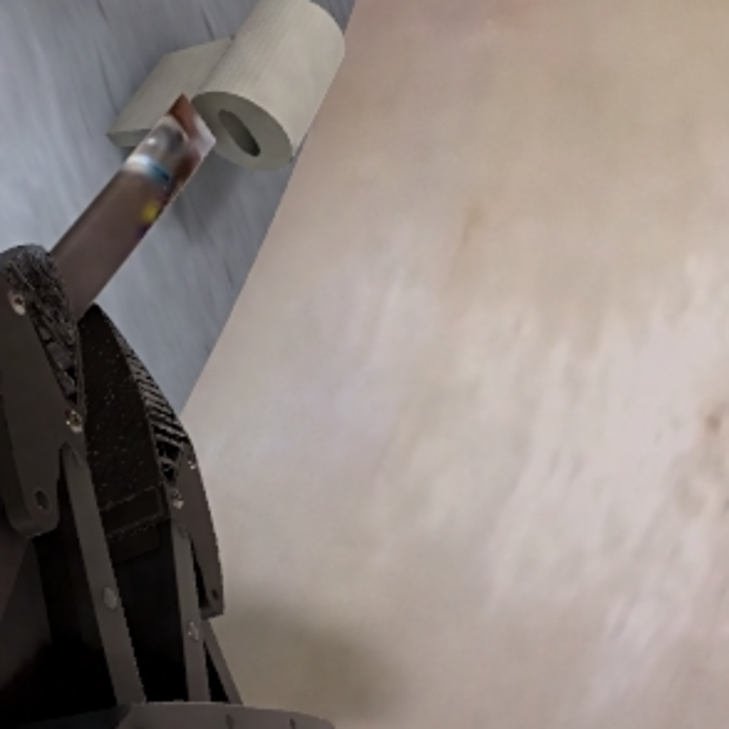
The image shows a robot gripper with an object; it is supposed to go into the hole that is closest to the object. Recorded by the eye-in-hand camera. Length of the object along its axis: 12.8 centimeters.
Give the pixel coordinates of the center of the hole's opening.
(239,133)
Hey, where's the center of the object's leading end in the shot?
(200,117)
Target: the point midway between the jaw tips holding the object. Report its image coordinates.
(57,283)
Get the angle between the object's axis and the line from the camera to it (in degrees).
58°
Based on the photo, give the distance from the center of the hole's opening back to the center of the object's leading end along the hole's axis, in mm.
1.0 mm
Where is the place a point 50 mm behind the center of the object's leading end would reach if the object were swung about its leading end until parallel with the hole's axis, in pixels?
(120,234)
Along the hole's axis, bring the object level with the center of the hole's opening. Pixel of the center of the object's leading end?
(201,114)
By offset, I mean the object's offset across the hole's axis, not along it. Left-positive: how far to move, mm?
-14.1 mm
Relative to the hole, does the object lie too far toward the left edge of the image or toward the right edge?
It lies too far toward the left edge.
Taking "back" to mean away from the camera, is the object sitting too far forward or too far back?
too far back
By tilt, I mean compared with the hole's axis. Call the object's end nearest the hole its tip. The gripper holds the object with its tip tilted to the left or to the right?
The tip is tilted to the right.
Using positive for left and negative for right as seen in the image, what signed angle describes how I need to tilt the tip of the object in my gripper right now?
4°
